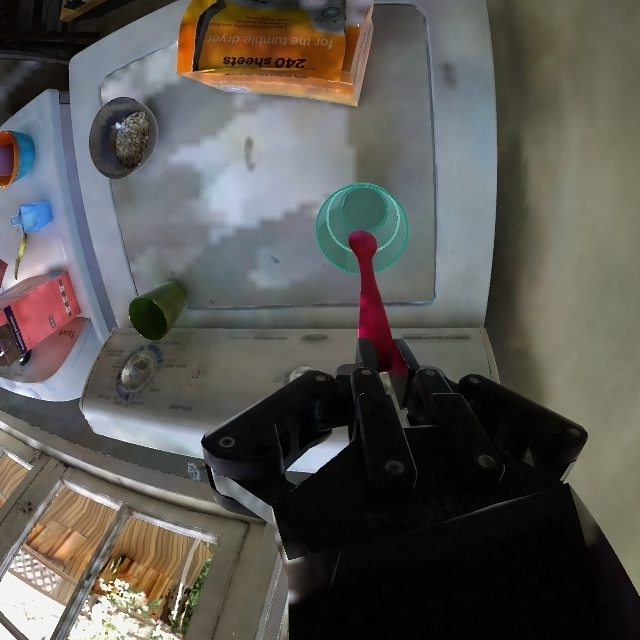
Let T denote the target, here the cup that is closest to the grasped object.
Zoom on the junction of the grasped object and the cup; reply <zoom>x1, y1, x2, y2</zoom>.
<zoom>290, 130, 480, 320</zoom>
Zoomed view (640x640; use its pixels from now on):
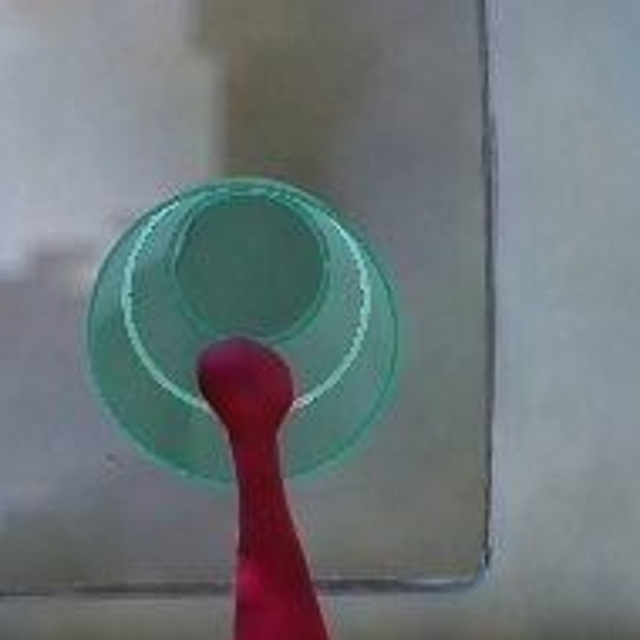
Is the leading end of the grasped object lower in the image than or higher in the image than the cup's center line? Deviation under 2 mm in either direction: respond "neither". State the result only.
neither
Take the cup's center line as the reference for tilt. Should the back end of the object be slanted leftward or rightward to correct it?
It should be slanted leftward.
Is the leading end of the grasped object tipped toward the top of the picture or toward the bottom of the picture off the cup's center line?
up
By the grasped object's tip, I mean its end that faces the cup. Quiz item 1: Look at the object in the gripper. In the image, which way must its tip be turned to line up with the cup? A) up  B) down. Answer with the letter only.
B
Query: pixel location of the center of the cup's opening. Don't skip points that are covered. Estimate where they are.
(242, 339)
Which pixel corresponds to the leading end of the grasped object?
(241, 339)
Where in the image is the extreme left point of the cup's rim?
(92, 332)
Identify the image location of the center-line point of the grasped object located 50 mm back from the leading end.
(254, 433)
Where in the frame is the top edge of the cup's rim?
(247, 189)
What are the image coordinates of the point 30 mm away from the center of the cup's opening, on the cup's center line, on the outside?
(239, 364)
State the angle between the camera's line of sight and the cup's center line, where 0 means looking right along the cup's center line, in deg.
12°
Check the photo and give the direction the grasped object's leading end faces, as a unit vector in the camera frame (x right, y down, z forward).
[0.05, -0.67, 0.74]
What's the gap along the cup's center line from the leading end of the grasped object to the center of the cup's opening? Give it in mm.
Unclear from nearly end-on: about 0 to 19 mm. A side view would help.
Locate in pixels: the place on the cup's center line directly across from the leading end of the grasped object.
(242, 339)
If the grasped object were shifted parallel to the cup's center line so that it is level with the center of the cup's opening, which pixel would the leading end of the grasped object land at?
(241, 339)
